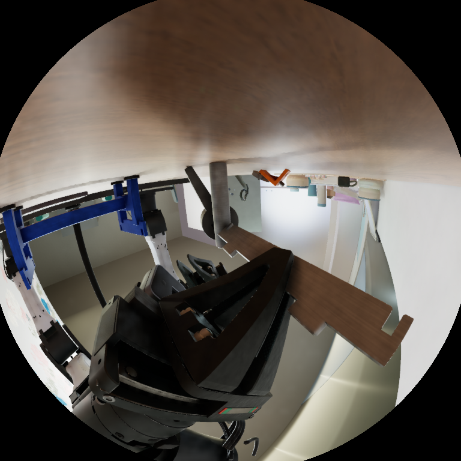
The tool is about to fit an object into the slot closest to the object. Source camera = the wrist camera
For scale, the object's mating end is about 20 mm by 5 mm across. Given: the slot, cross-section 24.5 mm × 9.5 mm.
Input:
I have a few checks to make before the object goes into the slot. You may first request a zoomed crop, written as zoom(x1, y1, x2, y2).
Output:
zoom(190, 200, 290, 300)
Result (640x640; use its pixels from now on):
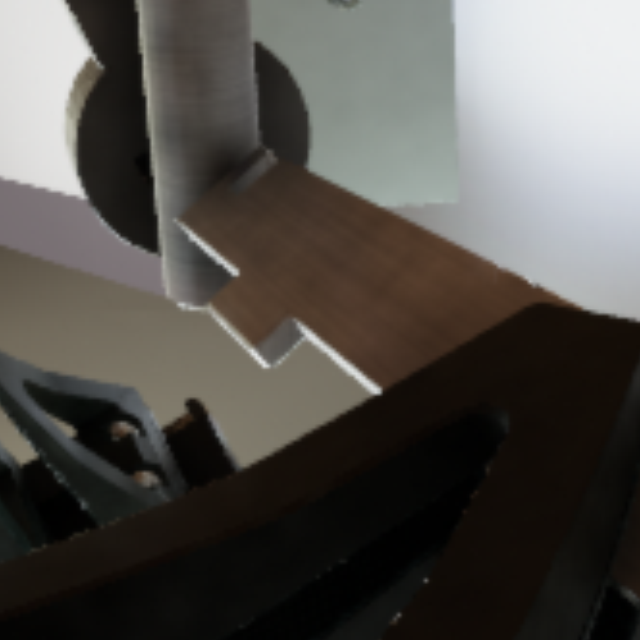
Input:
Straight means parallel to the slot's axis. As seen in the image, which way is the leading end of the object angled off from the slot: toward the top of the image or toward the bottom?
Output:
bottom
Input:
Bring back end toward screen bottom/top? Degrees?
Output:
Toward screen bottom, 3°
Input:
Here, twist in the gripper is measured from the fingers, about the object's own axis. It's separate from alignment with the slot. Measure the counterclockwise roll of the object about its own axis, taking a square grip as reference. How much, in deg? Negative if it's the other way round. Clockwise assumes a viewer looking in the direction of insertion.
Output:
1
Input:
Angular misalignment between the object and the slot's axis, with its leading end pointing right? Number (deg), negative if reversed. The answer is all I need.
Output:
-5
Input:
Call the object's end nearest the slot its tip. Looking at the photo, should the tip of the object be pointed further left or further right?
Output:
It should be pointed further right.
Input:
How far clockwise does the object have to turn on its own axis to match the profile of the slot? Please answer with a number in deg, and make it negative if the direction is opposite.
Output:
7
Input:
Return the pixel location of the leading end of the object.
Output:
(226, 192)
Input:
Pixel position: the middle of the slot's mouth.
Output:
(196, 146)
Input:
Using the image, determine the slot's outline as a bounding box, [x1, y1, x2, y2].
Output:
[132, 95, 258, 197]
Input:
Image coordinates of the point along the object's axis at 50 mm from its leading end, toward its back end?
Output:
(348, 272)
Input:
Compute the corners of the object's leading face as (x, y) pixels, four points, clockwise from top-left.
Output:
(175, 219), (259, 144), (275, 165), (192, 239)
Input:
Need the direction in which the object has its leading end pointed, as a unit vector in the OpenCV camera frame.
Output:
[-0.36, -0.22, 0.91]
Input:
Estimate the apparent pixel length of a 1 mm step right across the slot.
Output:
4.9
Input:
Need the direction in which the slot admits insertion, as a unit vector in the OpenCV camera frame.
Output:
[-0.27, -0.27, 0.92]
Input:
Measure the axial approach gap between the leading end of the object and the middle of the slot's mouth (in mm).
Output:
27.9 mm
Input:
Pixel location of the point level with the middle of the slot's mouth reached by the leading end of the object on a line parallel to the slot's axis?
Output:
(192, 154)
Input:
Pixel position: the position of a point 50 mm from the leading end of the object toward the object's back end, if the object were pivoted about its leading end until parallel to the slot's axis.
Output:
(317, 291)
